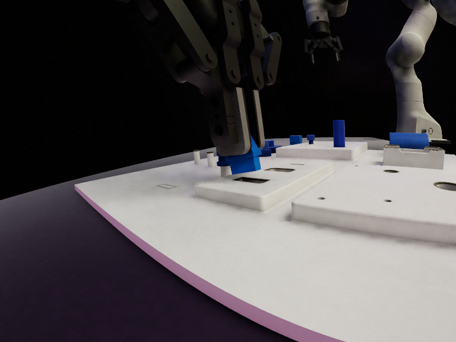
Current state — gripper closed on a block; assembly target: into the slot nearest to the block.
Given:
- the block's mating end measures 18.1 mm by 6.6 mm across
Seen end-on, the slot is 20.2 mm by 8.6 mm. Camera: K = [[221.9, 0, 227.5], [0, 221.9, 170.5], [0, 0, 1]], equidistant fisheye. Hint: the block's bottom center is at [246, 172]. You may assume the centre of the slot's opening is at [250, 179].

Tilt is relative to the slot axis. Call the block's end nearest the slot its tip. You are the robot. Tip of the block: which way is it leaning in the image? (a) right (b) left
a
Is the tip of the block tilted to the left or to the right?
The tip is tilted to the right.
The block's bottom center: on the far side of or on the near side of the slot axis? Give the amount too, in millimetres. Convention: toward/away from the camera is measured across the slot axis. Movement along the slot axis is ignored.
Unclear from this view: somewhere between 9 mm to the near side and 3 mm to the far side. I'd look again from closer, or from another side.
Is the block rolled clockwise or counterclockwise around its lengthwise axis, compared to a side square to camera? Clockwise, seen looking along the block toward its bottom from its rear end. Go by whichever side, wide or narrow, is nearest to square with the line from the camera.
Clockwise
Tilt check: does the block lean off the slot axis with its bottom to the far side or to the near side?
Near side
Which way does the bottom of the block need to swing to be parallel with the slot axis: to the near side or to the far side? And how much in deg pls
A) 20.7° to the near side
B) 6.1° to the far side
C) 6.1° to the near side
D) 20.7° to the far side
B
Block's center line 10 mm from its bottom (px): [243, 156]
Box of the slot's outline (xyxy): [233, 177, 268, 183]
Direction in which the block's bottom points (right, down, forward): [0.20, 0.98, 0.05]
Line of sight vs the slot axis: 77.4°
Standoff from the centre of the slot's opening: 5 mm
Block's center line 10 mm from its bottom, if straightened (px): [245, 155]
